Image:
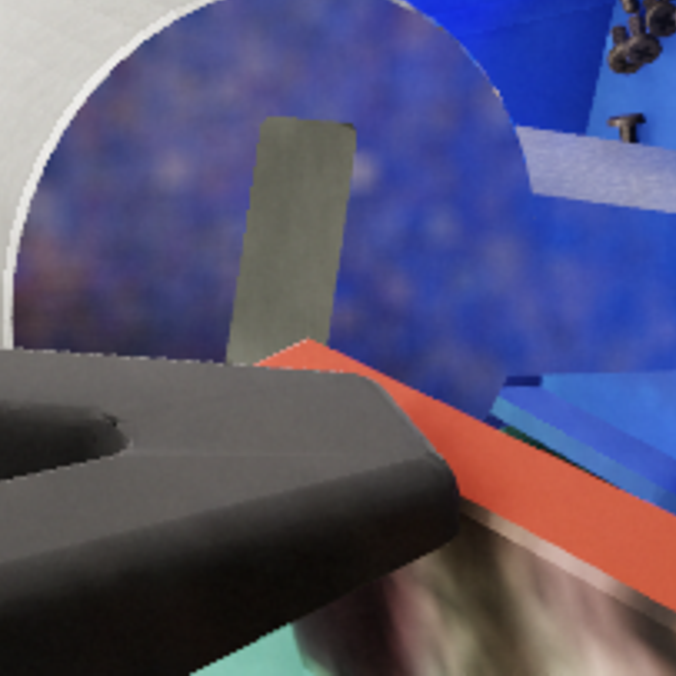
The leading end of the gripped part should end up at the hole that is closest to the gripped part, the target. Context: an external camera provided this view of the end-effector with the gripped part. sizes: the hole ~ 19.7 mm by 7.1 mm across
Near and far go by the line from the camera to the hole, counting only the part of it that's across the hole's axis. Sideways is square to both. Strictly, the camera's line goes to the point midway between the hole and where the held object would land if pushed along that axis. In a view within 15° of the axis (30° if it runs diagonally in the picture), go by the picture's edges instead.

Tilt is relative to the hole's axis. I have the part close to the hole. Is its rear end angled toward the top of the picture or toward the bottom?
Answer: Top
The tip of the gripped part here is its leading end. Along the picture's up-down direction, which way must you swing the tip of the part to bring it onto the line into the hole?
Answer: Upward
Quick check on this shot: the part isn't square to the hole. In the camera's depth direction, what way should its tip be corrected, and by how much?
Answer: Away from the camera, 2.1°
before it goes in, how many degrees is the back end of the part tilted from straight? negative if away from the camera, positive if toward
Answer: -2.1°
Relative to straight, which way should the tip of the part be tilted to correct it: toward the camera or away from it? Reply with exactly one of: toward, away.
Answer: away
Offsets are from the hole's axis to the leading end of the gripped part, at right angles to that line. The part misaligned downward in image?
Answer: Yes
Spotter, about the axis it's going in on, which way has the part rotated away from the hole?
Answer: Counterclockwise
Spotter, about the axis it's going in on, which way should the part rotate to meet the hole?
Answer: Clockwise
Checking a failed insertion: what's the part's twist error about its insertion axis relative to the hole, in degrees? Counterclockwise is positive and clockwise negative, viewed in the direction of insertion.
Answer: 24.0°
